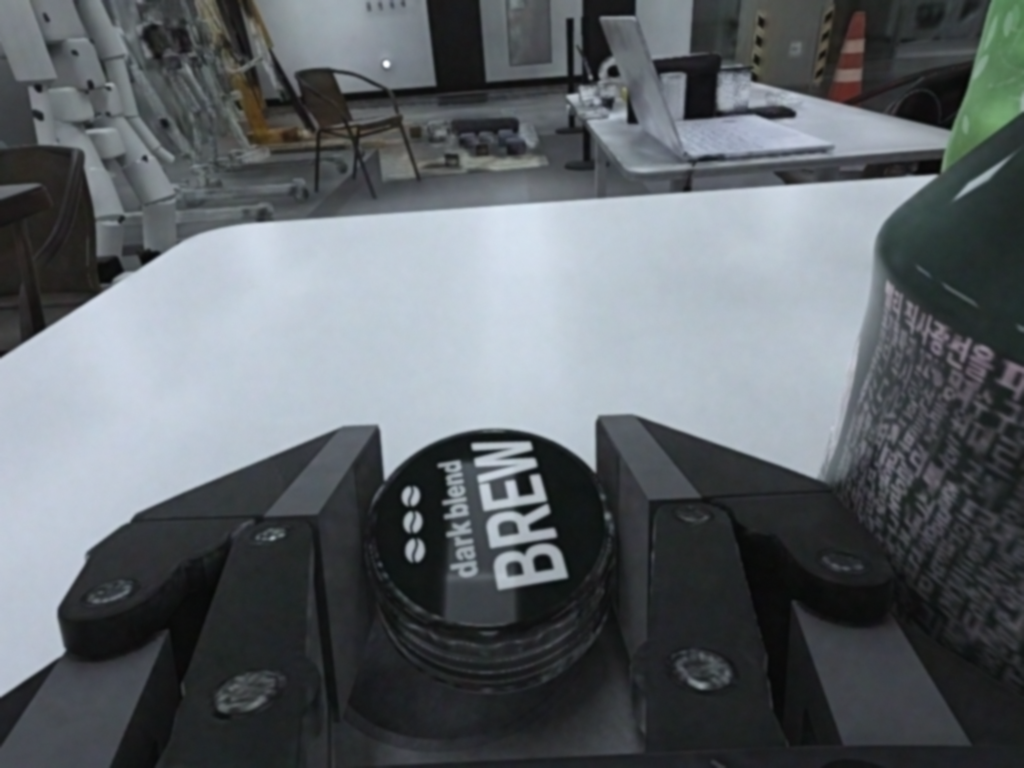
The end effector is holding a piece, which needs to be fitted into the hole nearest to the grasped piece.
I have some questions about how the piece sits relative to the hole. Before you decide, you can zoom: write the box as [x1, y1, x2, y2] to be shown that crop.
[140, 158, 750, 768]
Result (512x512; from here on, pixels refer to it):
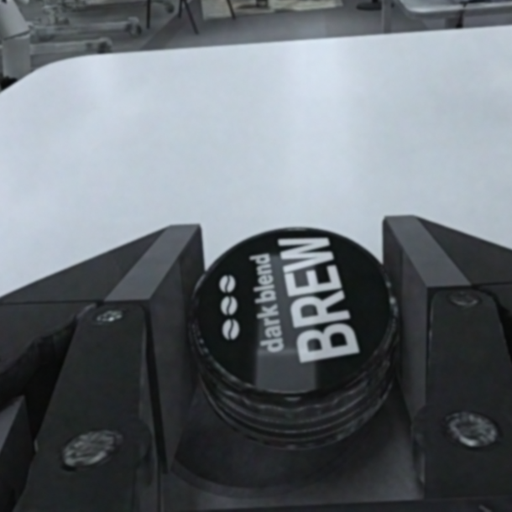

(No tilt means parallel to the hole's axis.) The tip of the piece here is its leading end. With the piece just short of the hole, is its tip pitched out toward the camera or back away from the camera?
Back away from the camera

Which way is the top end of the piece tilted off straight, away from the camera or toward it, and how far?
Toward the camera, 13 degrees

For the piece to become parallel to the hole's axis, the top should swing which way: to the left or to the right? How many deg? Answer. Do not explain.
0°

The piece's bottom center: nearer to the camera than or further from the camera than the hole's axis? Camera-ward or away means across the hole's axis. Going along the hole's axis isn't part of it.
nearer

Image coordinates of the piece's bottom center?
(297, 352)

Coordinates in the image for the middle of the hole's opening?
(265, 381)

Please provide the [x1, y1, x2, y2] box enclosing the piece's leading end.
[201, 276, 394, 452]

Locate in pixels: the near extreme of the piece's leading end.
(314, 451)

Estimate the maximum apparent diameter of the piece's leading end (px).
194 px

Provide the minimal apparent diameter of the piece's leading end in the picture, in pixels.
175 px

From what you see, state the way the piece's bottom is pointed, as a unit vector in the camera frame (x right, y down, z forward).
[0.03, 0.74, 0.67]

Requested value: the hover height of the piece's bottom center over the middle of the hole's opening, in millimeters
8.2 mm

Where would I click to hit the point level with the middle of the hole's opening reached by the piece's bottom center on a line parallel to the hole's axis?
(301, 381)

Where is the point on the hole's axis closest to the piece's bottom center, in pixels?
(260, 353)

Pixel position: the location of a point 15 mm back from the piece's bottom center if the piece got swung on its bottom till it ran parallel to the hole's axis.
(291, 294)
